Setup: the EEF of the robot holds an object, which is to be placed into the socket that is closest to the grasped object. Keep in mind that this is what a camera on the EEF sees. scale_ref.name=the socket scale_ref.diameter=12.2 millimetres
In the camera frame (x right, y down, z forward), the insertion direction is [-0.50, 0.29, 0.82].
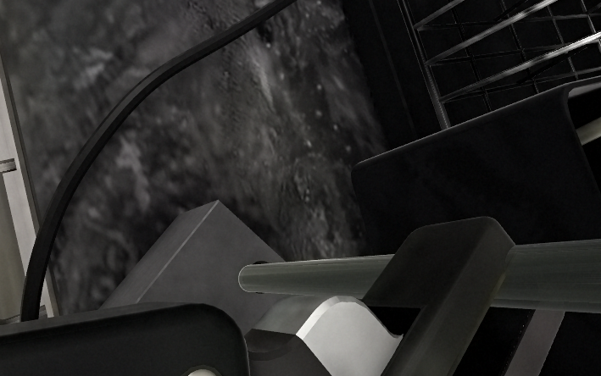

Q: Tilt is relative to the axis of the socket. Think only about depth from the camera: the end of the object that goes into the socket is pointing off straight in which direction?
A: Away from the camera
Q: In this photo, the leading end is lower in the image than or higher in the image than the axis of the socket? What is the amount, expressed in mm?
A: 0 mm
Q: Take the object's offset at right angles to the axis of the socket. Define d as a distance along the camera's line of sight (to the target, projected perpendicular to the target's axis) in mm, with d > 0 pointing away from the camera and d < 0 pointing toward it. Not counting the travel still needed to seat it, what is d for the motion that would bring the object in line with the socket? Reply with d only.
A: 6
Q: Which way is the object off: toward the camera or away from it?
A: Toward the camera, 6 mm.
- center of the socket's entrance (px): (261, 277)
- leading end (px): (250, 278)
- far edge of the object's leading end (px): (262, 278)
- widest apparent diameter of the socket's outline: 33 px
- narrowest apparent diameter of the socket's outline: 28 px
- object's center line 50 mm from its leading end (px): (309, 277)
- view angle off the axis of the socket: 25 degrees
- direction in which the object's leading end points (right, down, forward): [-0.44, 0.31, 0.85]
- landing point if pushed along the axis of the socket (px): (248, 278)
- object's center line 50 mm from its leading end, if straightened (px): (319, 278)
